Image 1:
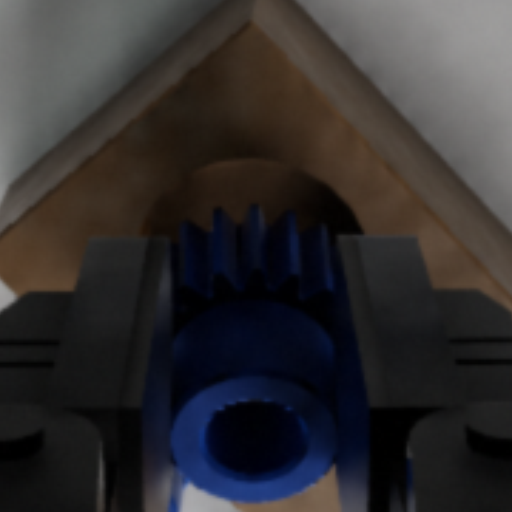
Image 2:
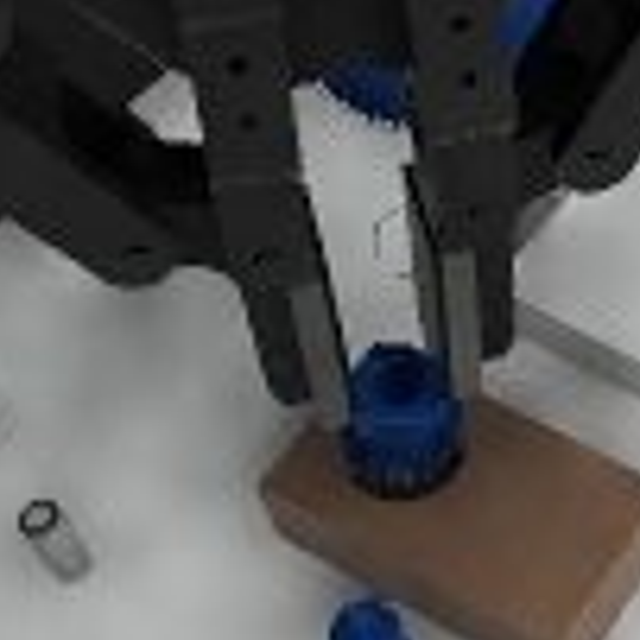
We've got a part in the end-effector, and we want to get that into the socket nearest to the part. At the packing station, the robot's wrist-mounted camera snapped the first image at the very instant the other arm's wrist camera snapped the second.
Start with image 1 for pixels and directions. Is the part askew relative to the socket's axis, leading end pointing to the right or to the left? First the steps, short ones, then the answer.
Leading end at (249, 299)
20 mm back along its center line: (254, 437)
If it were straight, that would be at (233, 402)
The difference has a component of 25.7 px to the right
At about 11.66 px/mm, that's 25.7 / 11.66 = 2.2 mm
Its back end leans asin(2.2 / 20) = 6° that way, so its leading end points to the left
=> left

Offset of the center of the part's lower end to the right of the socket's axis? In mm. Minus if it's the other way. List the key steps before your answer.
Leading end at (249, 299), socket at (251, 268)
Gap along the axis ≈ 5.8 mm
Pushed straight in, it lands at (253, 273)
Its miss has a component of 2.6 px to the right
Scale that way ≈ 10.2 px/mm
Offset = 2.6 / 10.2 = 0.3 mm
=> 0.3

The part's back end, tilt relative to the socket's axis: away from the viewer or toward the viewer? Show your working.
Leading end at (249, 299)
20 mm back along its center line: (254, 437)
If it were straight, that would be at (233, 402)
The difference has a component of 34.0 px away from the viewer
At about 10.09 px/mm, that's 34.0 / 10.09 = 3.4 mm
Its back end leans asin(3.4 / 20) = 10° that way, so its leading end points toward the viewer
=> away
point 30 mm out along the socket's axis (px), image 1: (227, 421)
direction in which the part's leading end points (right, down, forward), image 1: [-0.01, -0.56, 0.83]
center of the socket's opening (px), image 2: (403, 446)
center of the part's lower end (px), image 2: (400, 431)
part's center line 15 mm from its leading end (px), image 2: (397, 396)
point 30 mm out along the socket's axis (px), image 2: (376, 351)
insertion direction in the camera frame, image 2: [0.06, 0.57, 0.82]
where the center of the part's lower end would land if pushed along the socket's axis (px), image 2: (405, 449)

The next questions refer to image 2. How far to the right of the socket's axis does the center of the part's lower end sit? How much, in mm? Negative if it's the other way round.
0.2
